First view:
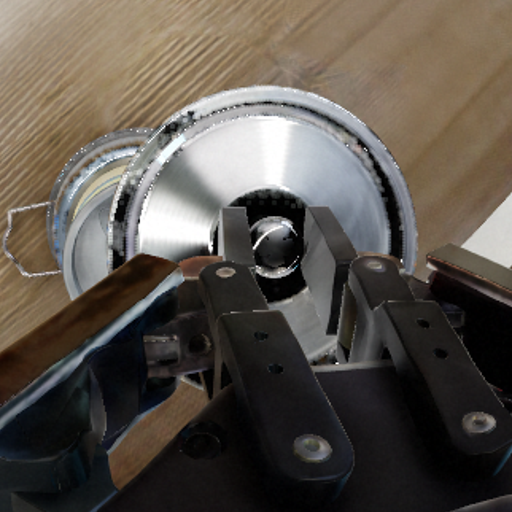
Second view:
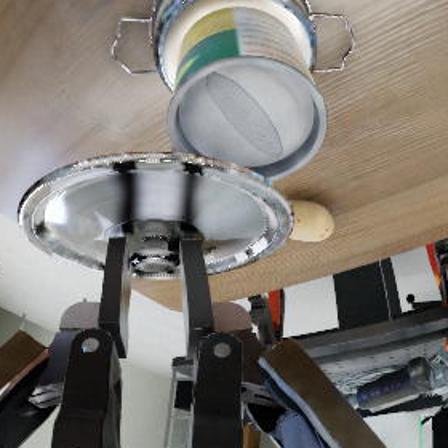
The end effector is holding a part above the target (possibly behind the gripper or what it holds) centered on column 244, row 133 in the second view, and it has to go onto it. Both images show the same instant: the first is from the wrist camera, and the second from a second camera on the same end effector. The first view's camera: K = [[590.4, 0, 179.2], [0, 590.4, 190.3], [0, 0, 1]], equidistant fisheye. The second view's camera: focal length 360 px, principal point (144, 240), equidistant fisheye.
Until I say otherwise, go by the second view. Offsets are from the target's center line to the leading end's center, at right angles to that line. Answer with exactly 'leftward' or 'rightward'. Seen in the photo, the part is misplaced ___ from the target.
leftward
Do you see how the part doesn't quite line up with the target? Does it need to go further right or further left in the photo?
It needs to go further right.
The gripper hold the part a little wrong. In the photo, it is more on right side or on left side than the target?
Left side
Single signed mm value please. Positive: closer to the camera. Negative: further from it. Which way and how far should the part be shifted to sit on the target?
13
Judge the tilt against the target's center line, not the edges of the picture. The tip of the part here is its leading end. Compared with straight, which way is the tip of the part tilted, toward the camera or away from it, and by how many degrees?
Toward the camera, 10°
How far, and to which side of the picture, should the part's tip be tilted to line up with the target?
5° to the right
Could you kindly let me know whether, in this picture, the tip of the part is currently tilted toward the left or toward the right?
The tip is tilted toward the left.
